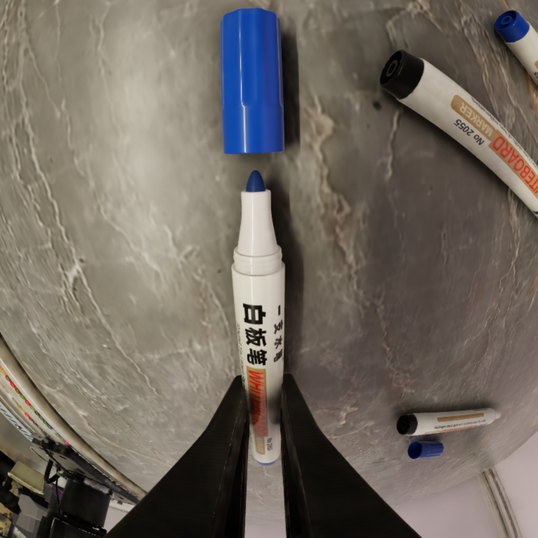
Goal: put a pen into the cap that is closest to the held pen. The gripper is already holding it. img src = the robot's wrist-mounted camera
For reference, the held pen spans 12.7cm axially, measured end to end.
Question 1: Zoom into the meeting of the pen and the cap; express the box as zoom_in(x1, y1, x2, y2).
zoom_in(170, 110, 350, 290)
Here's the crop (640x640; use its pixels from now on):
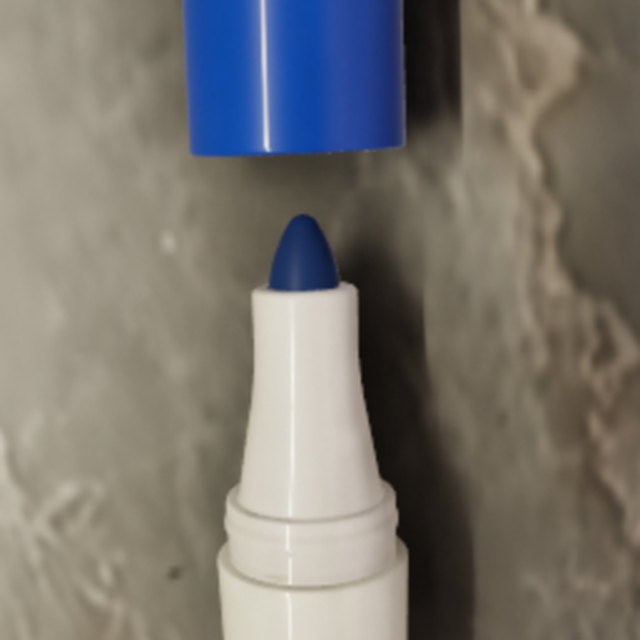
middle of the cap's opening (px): x=297, y=148
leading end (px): x=302, y=214
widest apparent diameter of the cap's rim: 186 px
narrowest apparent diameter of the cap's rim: 9 px
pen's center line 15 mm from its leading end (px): x=308, y=433
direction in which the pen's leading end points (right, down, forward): [-0.01, -0.91, -0.41]
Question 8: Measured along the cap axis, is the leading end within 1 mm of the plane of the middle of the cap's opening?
no
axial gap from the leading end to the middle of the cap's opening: 4 mm
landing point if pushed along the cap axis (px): x=300, y=149
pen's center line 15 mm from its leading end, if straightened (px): x=311, y=429
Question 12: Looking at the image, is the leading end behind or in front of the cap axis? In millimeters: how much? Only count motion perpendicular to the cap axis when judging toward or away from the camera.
Can't tell exactly from this view: probably between 9 mm in front and 7 mm behind. I'd look again from closer, or from another side.
